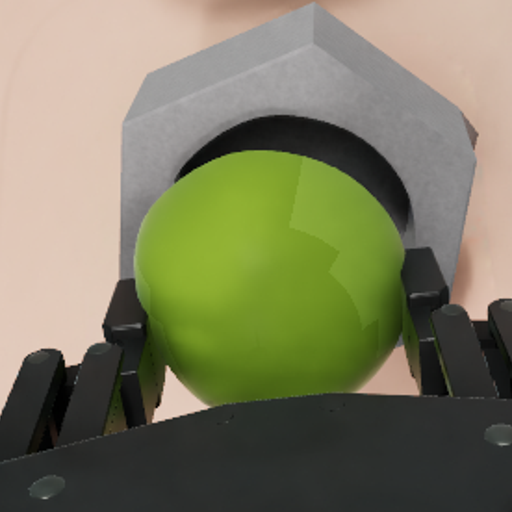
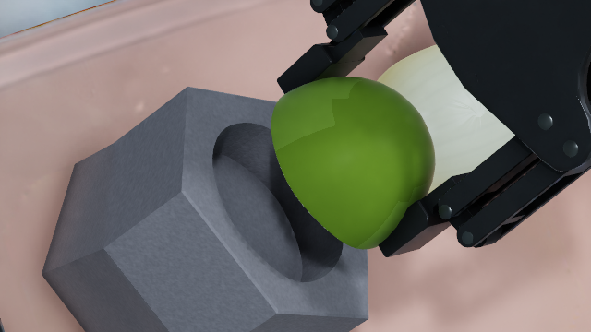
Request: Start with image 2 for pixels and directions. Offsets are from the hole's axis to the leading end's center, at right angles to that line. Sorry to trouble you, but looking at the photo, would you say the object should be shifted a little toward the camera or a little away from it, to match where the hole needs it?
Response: away

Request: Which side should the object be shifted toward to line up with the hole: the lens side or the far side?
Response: the far side

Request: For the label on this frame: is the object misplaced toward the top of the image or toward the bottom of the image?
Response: Bottom

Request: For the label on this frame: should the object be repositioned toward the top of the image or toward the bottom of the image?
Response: Top
